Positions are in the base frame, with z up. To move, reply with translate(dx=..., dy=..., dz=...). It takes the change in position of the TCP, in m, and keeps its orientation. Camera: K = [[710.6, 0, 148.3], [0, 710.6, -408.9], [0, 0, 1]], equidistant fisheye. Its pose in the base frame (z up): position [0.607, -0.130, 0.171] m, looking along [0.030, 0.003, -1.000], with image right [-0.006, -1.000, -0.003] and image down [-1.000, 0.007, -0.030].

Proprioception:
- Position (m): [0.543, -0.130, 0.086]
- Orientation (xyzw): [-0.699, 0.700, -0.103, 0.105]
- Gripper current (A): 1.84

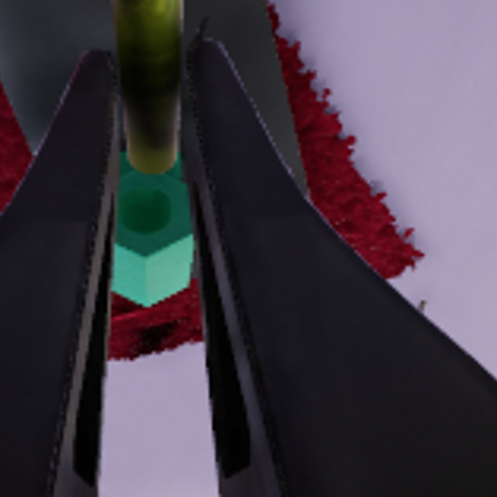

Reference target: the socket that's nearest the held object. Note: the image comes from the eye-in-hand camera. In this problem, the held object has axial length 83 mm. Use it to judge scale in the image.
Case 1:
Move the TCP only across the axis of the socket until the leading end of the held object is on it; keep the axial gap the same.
translate(dx=-0.001, dy=0.002, dz=0.002)
